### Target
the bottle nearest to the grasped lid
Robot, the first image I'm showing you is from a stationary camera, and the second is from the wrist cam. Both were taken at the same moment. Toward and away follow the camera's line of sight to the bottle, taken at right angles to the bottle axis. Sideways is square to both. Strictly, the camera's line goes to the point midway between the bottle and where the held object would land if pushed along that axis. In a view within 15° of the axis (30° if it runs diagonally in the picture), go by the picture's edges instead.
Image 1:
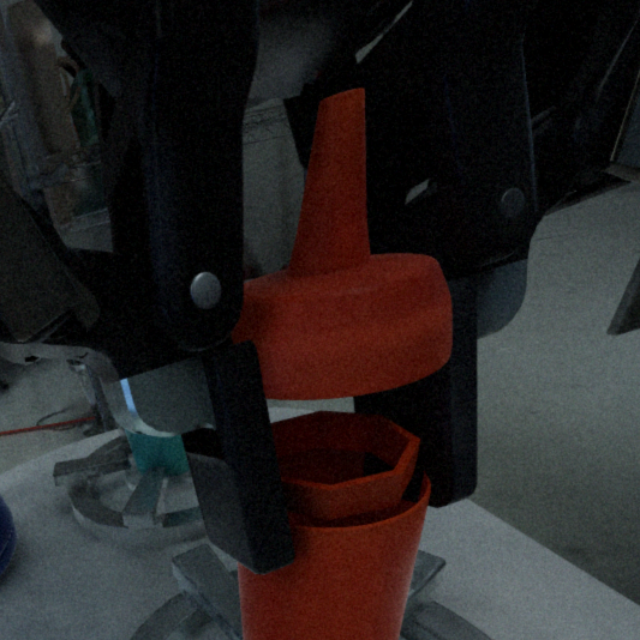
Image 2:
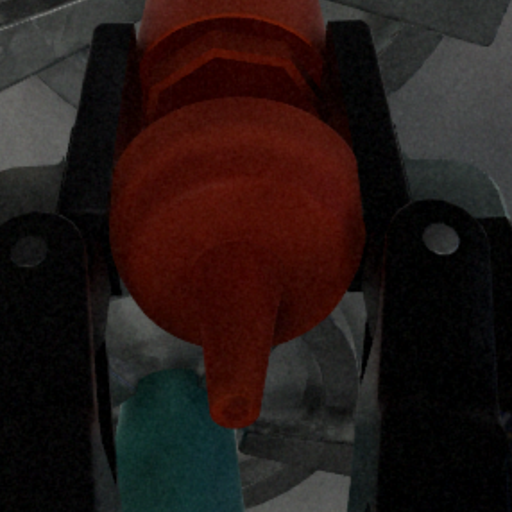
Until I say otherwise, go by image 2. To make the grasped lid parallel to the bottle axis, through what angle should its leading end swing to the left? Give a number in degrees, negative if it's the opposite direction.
1
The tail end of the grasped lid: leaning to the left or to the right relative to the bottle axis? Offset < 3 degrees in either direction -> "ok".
ok
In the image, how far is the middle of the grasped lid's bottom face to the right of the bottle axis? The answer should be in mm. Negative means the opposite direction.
-0.2
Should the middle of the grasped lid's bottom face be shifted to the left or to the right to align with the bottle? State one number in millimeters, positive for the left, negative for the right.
-0.2
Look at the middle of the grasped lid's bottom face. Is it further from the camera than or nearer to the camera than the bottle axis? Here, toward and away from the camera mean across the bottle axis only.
Further
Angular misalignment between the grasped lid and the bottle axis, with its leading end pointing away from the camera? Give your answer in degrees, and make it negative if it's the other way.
0
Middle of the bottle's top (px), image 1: (325, 444)
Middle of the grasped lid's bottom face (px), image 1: (320, 361)
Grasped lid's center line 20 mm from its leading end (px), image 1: (329, 216)
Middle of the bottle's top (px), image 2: (233, 132)
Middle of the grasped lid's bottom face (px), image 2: (237, 206)
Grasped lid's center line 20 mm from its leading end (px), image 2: (242, 314)
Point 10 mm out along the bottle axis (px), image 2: (236, 170)
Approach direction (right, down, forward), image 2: [-0.06, -0.44, 0.90]
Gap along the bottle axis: 14.6 mm
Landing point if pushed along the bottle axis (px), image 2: (233, 147)
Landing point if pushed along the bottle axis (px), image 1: (316, 439)
